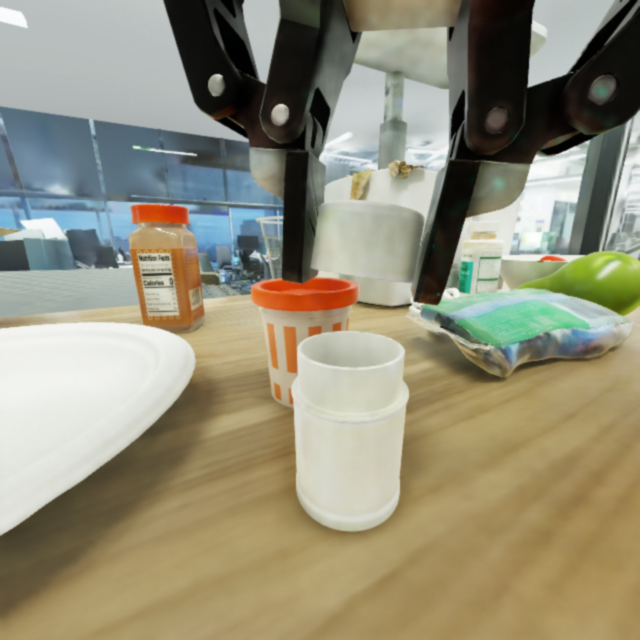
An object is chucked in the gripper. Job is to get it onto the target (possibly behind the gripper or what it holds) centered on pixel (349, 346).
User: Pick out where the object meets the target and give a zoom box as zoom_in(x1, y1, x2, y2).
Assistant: zoom_in(190, 150, 480, 440)
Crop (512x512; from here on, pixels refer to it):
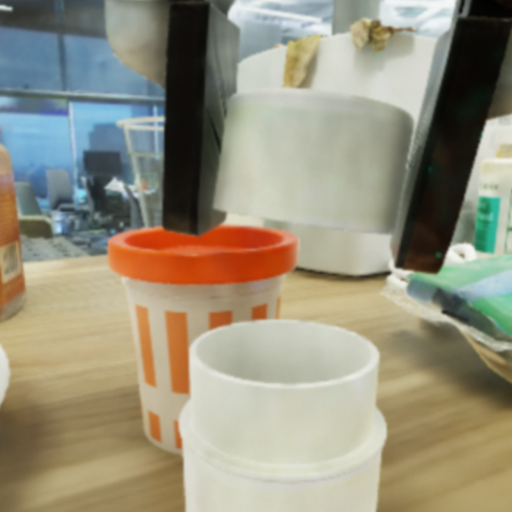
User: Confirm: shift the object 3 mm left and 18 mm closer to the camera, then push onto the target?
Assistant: Not yet. Swing the object's rear end 8° left and 4° closer to the camera, pivoting on its bottom. Then make that move, and push it straight on.
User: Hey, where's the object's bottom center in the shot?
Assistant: (301, 221)
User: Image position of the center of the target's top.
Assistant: (282, 346)
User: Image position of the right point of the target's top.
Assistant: (379, 348)
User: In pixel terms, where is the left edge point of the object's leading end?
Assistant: (213, 208)
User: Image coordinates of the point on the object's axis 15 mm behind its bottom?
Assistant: (315, 136)
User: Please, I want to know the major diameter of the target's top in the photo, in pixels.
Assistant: 190
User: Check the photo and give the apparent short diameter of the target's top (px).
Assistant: 65
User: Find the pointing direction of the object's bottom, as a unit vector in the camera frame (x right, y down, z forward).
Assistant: [-0.14, 0.97, 0.20]
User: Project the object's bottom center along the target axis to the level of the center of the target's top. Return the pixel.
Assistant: (299, 315)
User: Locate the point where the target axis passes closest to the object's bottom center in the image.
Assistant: (283, 234)
